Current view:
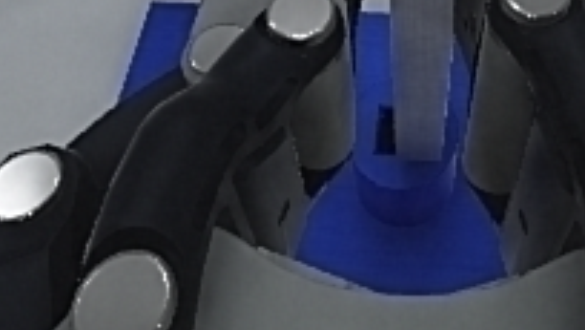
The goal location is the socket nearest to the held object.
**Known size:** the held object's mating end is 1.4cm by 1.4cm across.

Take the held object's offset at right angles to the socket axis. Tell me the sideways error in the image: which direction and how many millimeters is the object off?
Right, 5.5 mm
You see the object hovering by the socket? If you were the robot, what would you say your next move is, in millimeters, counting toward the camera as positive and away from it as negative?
-2.9 mm
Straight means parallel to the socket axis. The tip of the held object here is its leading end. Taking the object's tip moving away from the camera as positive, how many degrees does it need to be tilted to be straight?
-2°
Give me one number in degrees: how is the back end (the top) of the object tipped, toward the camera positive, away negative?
+2°
